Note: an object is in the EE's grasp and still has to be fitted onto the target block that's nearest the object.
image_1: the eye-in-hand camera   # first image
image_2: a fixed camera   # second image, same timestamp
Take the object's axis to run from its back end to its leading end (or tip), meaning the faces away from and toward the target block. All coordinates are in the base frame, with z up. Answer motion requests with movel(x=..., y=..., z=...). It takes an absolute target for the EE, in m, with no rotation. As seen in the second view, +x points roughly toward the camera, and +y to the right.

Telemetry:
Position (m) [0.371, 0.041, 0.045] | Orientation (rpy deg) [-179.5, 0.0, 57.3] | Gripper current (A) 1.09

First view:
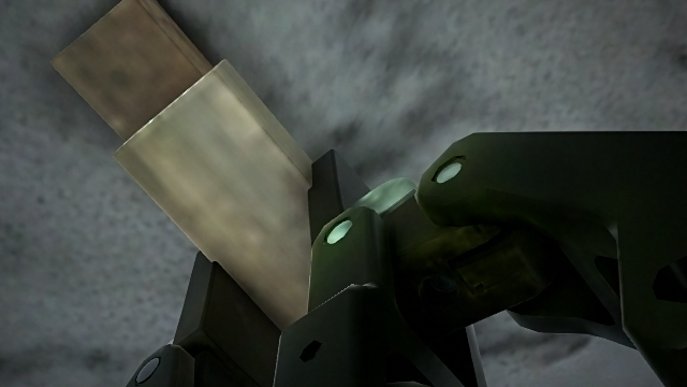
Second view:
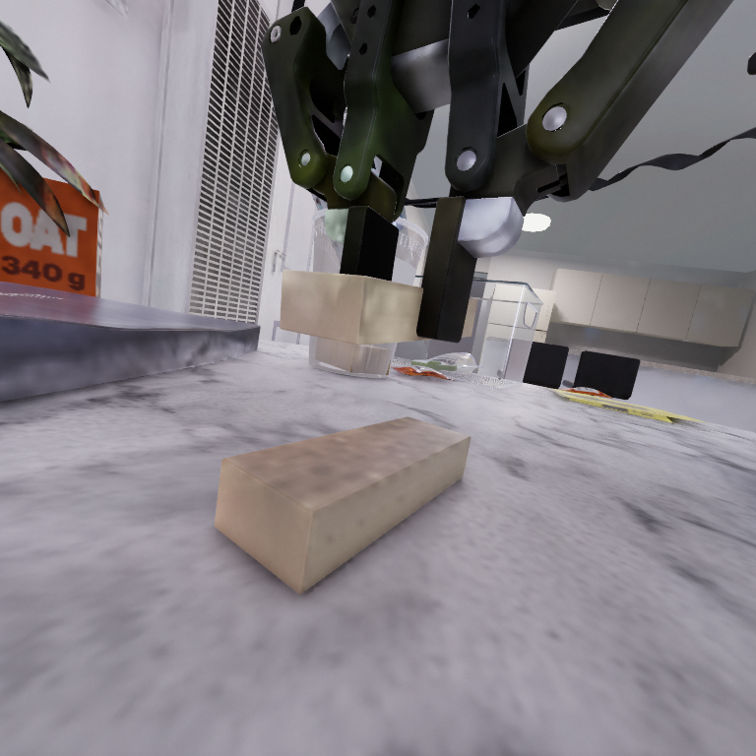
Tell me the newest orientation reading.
[-179.5, 0.0, 57.3]

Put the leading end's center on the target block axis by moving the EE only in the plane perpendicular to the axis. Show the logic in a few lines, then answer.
Now at [0.371, 0.041, 0.045]
Move by [0.024, 0.000, 0.000]
x: 0.371 + 0.024 = 0.395
y: 0.041 + 0.000 = 0.041
z: 0.045 + 0.000 = 0.045
Final answer: movel(x=0.395, y=0.041, z=0.045)
